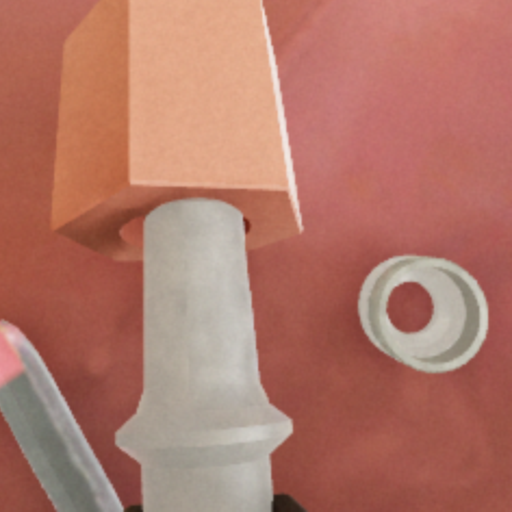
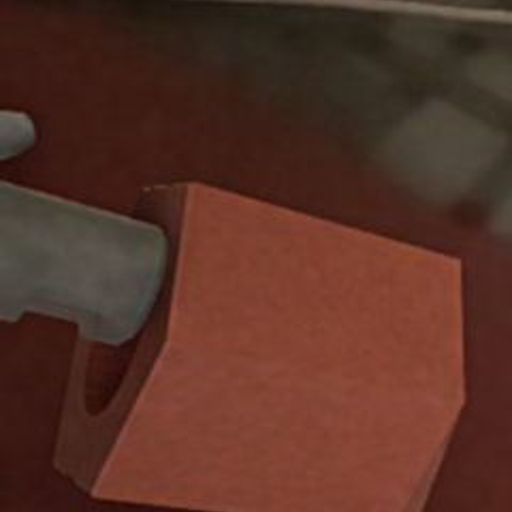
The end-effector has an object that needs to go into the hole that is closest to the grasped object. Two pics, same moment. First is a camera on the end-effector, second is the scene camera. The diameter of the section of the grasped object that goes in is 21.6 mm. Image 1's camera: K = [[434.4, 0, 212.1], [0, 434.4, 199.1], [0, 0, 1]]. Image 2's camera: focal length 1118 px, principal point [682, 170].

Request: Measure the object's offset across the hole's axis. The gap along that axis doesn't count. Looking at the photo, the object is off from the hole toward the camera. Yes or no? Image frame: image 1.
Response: Yes

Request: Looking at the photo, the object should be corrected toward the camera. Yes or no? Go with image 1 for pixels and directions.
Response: No

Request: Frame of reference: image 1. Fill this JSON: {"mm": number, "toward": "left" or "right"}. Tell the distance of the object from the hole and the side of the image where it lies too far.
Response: {"mm": 1.5, "toward": "right"}

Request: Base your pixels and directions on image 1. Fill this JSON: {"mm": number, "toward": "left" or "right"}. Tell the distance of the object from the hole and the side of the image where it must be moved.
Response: {"mm": 1.5, "toward": "left"}

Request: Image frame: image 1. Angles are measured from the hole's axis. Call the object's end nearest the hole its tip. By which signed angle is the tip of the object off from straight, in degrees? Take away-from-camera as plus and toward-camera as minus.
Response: +2°

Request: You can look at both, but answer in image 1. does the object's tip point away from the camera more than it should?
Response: yes

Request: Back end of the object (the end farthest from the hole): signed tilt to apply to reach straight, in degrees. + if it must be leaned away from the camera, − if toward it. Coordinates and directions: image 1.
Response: 2°
